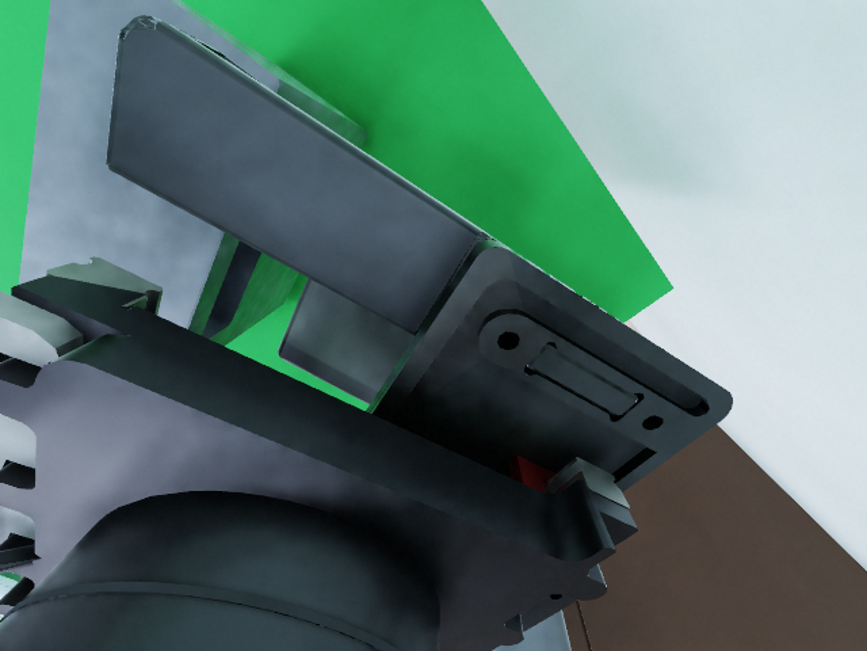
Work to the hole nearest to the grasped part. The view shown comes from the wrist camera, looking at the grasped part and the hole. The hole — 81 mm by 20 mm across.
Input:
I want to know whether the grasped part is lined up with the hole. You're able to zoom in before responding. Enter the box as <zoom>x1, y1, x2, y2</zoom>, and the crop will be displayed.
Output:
<zoom>60, 10, 450, 400</zoom>
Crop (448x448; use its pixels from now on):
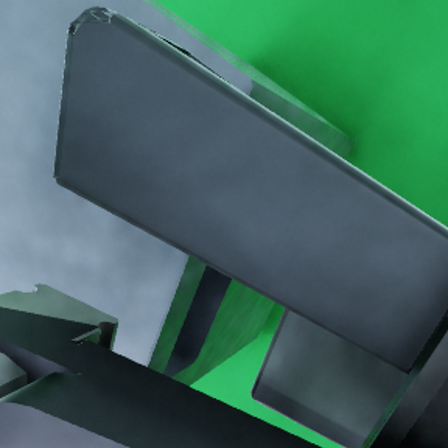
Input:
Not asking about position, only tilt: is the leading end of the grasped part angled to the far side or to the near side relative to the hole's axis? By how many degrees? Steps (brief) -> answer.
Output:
If it were straight, the grasped part would be seen about 79° from end-on
It's seen about 77° from end-on
Its rear end leans 79 - 77 = 2° to the near side, so its leading end points to the far side
Final answer: 2° to the far side
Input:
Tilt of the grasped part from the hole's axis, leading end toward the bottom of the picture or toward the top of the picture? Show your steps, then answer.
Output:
Leading end at [287, 313]
30 mm back along its center line: [357, 353]
If it were straight, that would be at [356, 355]
The difference has a component of 2.5 px toward the top of the picture
At about 2.57 px/mm, that's 2.5 / 2.57 = 1.0 mm
Its rear end leans asin(1.0 / 30) = 2° that way, so its leading end points toward the bottom of the picture
Final answer: down
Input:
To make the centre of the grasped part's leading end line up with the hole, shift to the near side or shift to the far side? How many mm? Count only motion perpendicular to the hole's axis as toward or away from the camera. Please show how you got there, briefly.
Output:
Leading end at [287, 313], hole at [216, 280]
Gap along the axis ≈ 20.5 mm
Pushed straight in, it lands at [237, 282]
Its miss has a component of 18.3 px to the far side
Scale that way ≈ 1.11 px/mm
Offset = 18.3 / 1.11 = 16.5 mm
Final answer: 16.5 mm to the near side
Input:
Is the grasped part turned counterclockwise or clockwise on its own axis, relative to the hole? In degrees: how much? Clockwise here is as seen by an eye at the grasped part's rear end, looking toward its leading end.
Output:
5° counterclockwise
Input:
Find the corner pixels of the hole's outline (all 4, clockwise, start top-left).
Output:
[248, 159], [281, 165], [195, 362], [158, 385]
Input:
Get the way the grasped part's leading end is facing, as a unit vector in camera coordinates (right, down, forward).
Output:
[-0.85, -0.50, -0.14]
